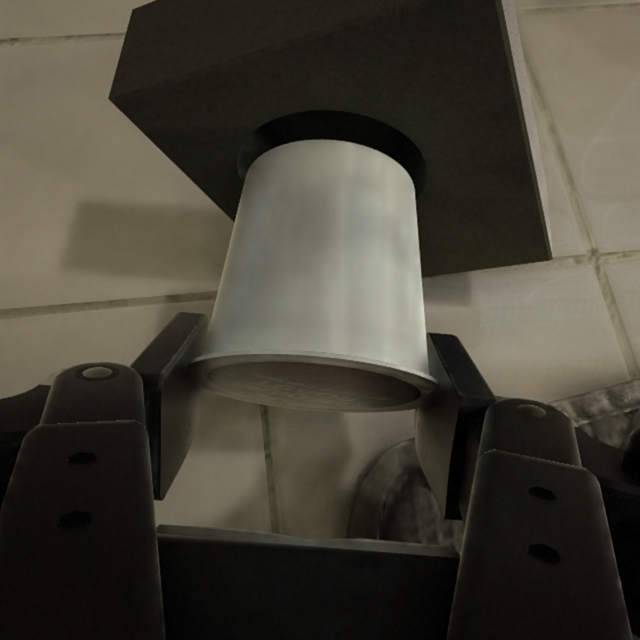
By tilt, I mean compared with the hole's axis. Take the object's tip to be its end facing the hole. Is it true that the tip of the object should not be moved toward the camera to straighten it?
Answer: Yes
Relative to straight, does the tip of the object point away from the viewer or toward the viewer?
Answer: toward
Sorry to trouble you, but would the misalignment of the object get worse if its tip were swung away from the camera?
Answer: No
